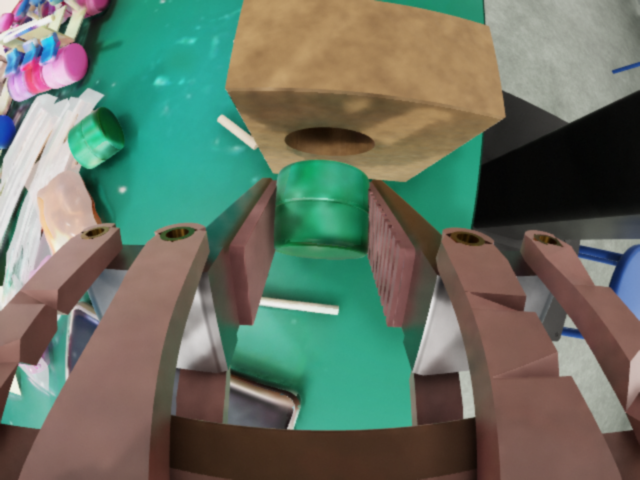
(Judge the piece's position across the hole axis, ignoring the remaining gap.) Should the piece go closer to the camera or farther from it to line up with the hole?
Farther
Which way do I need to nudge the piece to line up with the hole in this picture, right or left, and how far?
Right, 2 mm
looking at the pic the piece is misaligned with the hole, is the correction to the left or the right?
to the right
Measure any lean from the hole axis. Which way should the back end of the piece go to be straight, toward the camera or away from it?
Away from the camera, by 10.2°.
